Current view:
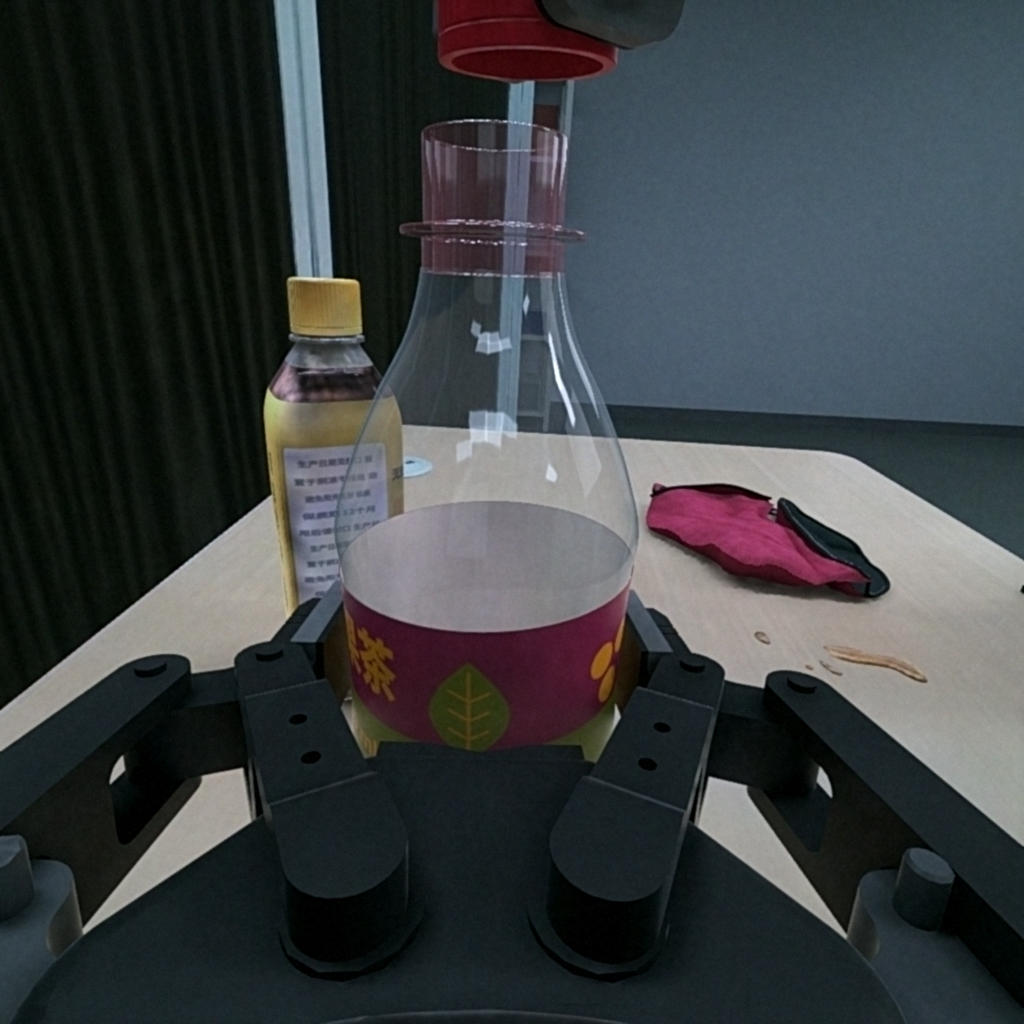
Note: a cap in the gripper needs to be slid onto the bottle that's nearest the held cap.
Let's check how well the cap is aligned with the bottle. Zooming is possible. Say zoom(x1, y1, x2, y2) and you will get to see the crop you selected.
zoom(360, 0, 730, 370)
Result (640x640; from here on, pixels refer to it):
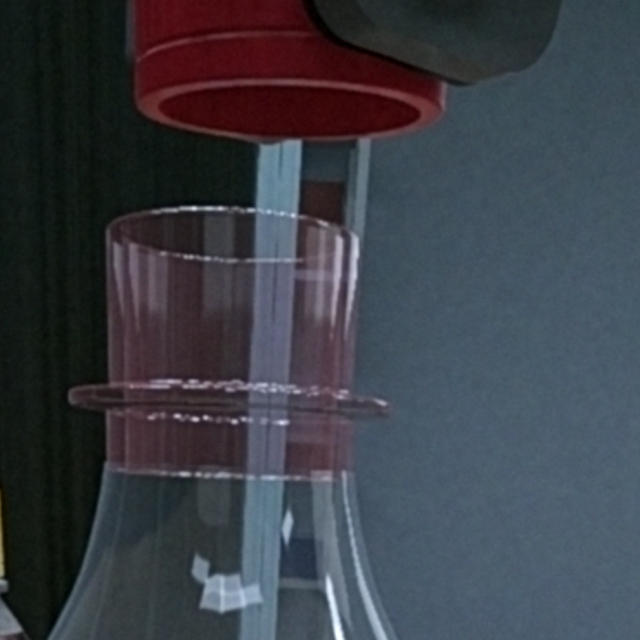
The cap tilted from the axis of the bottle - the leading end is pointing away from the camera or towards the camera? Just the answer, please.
away
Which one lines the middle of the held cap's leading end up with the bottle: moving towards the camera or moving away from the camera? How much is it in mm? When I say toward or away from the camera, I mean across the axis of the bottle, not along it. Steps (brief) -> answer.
Leading end at (289,113), bottle at (234,235)
Gap along the axis ≈ 10.8 mm
Pushed straight on, it lands at (282,245)
Its miss has a component of 6.2 px away from the camera
Scale that way ≈ 2.13 px/mm
Offset = 6.2 / 2.13 = 2.9 mm
Answer: towards, 2.9 mm
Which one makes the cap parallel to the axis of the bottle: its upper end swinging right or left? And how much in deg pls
right, 1 deg
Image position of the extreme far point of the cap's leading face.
(285,140)
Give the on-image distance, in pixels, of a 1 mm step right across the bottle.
10.3
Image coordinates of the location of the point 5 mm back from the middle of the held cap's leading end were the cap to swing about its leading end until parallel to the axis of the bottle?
(292,49)
